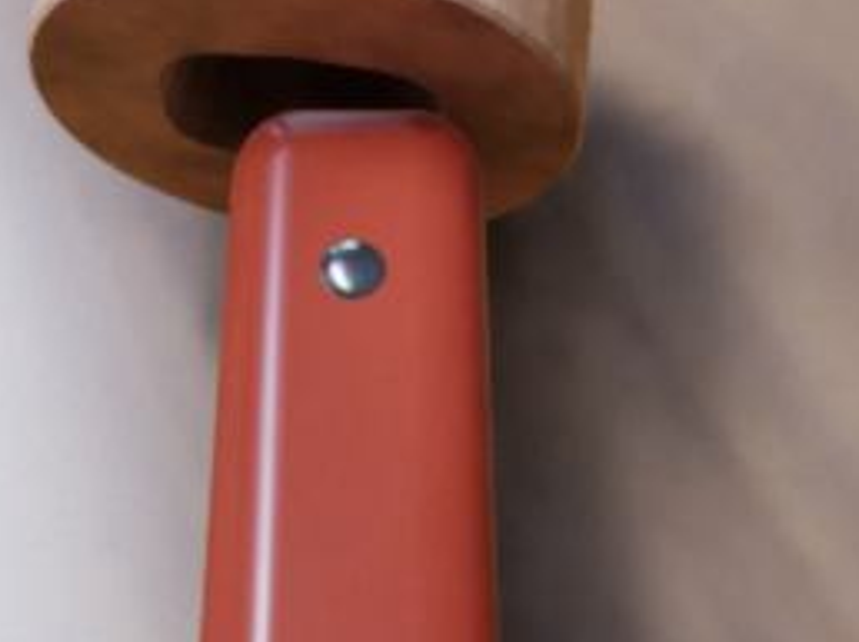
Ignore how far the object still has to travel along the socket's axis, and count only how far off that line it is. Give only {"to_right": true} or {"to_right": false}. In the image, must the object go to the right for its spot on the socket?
{"to_right": false}
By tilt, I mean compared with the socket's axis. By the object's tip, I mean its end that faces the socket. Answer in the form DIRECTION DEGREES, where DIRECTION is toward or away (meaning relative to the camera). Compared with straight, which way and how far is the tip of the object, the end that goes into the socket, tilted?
away 5
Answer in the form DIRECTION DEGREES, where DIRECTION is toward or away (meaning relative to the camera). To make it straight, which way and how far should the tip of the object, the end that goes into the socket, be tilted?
toward 5
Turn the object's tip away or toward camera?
toward
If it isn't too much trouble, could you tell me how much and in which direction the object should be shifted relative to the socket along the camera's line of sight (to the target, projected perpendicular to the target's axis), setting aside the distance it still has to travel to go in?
0.8 mm away from the camera
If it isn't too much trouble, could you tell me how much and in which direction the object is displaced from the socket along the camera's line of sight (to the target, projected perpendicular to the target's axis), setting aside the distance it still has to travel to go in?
0.8 mm toward the camera
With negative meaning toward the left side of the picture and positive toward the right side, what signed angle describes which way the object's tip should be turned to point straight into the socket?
+6°
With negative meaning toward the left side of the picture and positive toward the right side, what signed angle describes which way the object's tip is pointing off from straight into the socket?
-6°
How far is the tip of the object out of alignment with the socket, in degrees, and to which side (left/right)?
6 degrees, left
